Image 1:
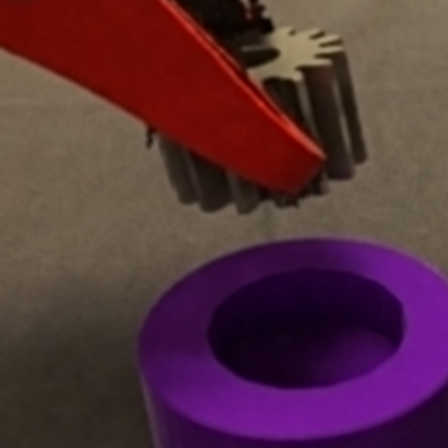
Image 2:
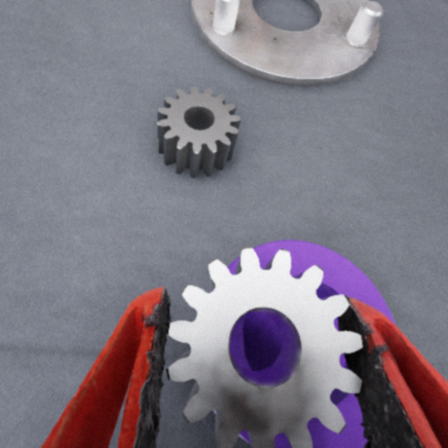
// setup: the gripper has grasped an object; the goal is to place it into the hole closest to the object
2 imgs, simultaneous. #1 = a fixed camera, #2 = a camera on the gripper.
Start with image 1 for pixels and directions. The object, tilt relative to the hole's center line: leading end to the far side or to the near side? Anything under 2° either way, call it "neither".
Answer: near side
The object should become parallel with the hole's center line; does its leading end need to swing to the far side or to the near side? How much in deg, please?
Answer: far side, 6.3°
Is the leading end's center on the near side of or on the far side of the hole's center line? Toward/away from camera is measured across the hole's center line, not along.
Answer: far side
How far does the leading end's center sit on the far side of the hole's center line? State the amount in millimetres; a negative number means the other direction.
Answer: 22.8
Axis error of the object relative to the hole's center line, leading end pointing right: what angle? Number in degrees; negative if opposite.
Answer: 8.6
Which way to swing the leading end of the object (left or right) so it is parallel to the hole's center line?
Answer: left
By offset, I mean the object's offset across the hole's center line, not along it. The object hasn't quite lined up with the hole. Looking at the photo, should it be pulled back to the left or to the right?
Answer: It should be pulled back to the right.
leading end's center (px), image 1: [272, 170]
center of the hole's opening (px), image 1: [309, 324]
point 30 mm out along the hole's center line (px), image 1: [300, 208]
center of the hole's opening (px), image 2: [303, 338]
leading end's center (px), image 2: [254, 340]
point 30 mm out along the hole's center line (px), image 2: [338, 326]
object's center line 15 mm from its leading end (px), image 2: [259, 343]
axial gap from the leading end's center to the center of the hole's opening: 26.3 mm
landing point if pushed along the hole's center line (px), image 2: [238, 348]
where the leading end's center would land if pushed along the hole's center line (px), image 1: [281, 267]
